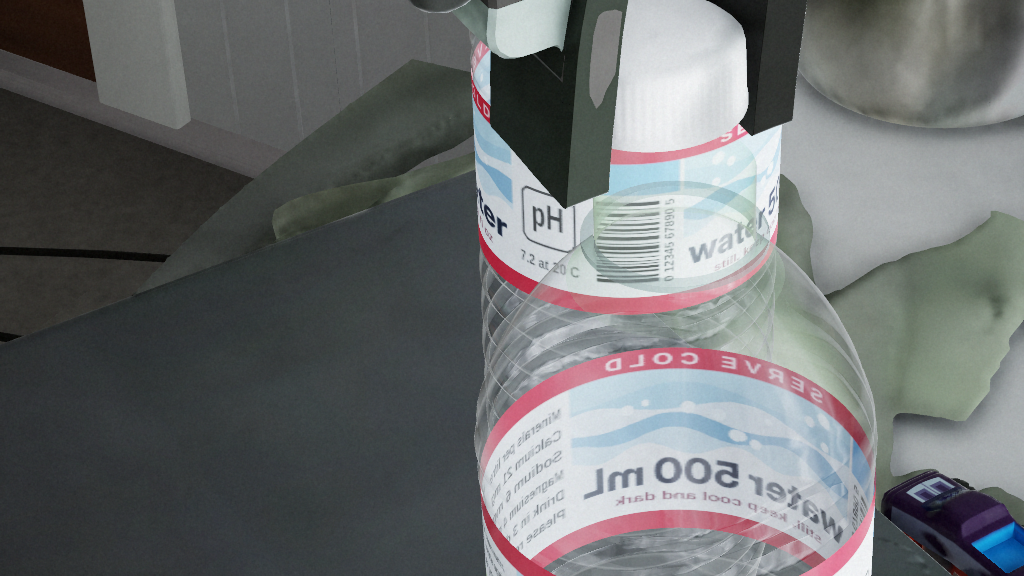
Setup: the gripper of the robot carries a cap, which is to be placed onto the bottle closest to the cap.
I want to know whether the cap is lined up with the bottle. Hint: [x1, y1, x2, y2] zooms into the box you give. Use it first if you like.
[430, 0, 880, 450]
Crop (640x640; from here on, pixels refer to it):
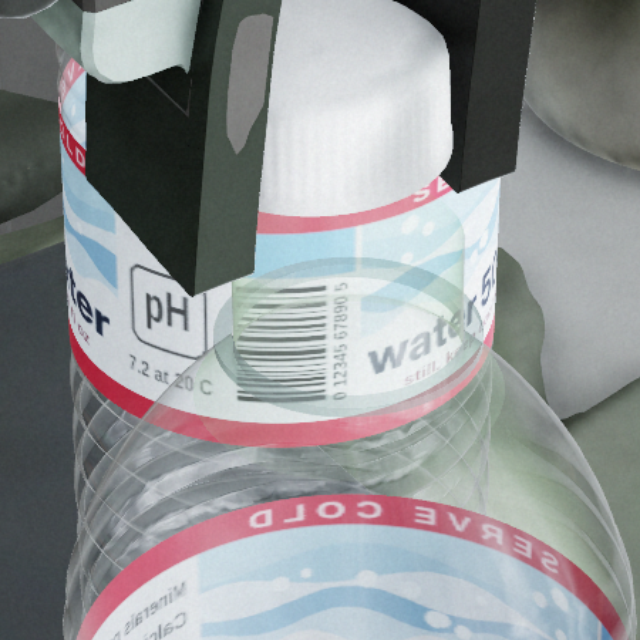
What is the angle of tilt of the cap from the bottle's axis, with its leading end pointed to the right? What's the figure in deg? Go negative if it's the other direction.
1
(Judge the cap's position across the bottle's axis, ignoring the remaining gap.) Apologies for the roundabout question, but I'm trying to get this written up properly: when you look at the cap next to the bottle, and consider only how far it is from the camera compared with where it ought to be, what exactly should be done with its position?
Move it closer to the camera
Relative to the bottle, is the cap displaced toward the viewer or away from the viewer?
Away from the viewer
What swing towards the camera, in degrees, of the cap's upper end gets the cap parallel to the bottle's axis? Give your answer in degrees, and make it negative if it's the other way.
1
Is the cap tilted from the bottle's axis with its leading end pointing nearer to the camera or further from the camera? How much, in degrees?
1 deg nearer
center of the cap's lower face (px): x=317, y=146
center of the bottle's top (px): x=347, y=328
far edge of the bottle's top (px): x=346, y=253
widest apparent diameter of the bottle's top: 268 px
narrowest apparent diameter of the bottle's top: 151 px
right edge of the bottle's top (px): x=484, y=326
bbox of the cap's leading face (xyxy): [182, 80, 451, 216]
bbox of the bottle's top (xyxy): [215, 254, 482, 406]
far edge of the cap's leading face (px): x=316, y=80
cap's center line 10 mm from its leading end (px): x=314, y=58
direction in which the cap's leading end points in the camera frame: [0.06, 0.82, 0.56]
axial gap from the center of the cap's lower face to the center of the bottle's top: 21 mm
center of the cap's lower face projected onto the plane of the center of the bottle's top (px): x=319, y=314
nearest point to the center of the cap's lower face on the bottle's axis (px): x=346, y=158
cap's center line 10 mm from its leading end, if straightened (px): x=316, y=60
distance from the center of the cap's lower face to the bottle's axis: 4 mm
